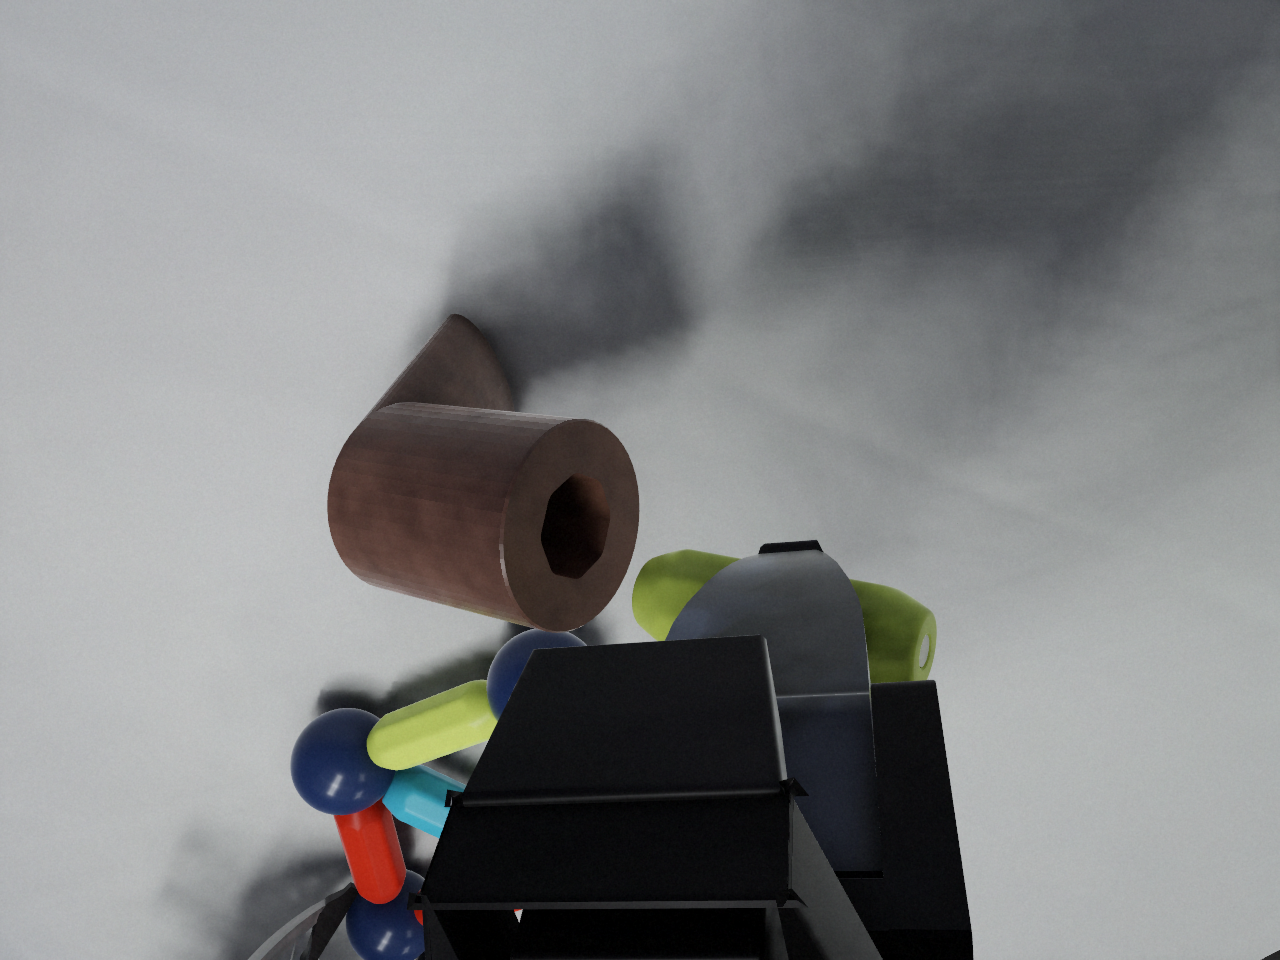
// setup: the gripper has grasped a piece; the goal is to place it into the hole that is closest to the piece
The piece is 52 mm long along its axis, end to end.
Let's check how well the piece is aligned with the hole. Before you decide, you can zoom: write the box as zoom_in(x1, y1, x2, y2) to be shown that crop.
zoom_in(300, 200, 880, 780)
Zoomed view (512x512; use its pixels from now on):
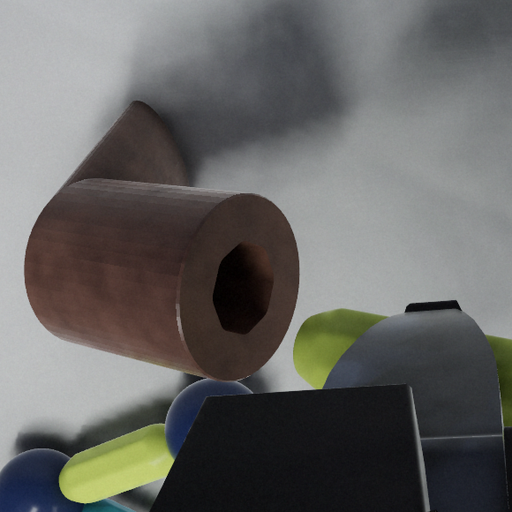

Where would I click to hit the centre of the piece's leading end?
[308, 346]

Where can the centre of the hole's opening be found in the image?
[244, 288]

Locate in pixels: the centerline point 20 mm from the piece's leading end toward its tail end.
[393, 364]

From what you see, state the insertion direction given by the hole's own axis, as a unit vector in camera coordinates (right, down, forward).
[-0.81, -0.11, 0.58]

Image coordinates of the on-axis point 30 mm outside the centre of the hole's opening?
[358, 308]

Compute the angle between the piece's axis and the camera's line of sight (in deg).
60

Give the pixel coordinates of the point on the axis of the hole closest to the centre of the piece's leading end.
[312, 300]

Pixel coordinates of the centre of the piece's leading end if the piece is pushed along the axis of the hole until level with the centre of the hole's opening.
[241, 331]

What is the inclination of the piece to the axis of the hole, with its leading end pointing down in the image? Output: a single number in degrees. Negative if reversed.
0

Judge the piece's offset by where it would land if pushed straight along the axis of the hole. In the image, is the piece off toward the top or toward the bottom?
Bottom

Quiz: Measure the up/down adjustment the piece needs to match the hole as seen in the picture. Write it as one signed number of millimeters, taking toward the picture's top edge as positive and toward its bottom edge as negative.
+9.6 mm

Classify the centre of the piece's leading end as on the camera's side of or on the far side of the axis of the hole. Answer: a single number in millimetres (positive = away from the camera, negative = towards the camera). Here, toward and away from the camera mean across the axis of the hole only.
1.9

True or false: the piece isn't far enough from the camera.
False

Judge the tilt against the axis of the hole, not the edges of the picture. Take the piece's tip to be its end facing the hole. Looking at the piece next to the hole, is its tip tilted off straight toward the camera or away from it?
Its tip is tilted off toward the camera.

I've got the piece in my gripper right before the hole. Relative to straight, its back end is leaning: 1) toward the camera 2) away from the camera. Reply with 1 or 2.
2
